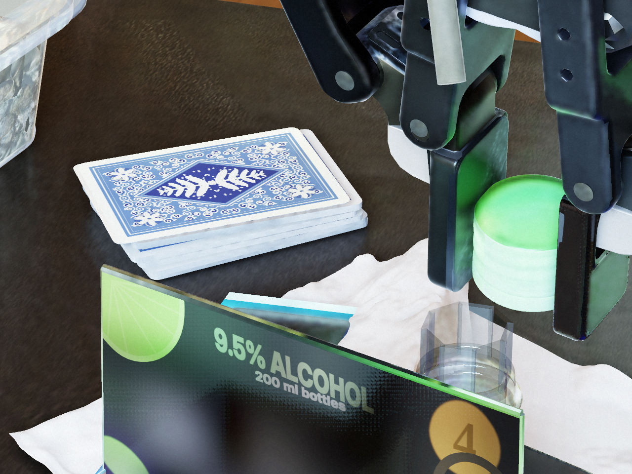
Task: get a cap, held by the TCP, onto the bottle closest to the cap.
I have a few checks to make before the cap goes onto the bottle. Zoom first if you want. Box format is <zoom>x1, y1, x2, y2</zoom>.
<zoom>272, 114, 632, 474</zoom>
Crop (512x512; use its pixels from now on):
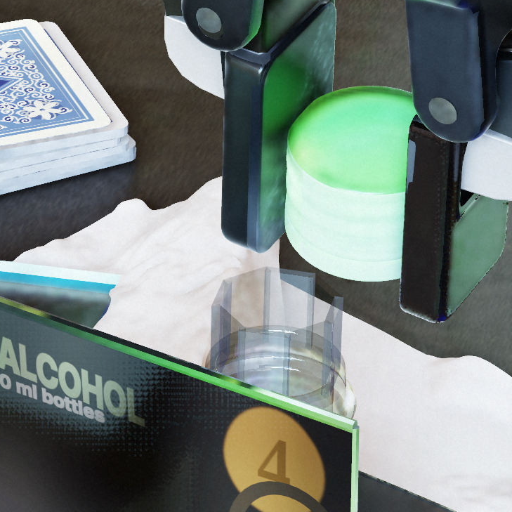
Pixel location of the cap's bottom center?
(369, 225)
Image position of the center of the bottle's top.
(277, 301)
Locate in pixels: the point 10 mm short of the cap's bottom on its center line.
(371, 176)
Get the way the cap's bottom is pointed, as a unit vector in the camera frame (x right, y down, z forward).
[0.03, 0.76, 0.65]
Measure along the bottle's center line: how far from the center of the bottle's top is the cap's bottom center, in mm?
14.1 mm
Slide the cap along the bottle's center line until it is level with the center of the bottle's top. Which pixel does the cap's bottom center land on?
(365, 303)
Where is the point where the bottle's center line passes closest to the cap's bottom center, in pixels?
(279, 224)
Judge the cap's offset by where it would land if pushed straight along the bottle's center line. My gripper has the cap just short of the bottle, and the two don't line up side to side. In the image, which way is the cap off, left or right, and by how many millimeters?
Right, 13.6 mm
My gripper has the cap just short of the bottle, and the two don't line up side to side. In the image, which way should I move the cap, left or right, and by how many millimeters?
Left, 13.6 mm
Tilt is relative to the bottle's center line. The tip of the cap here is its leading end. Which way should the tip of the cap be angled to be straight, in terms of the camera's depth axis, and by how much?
Toward the camera, 10°
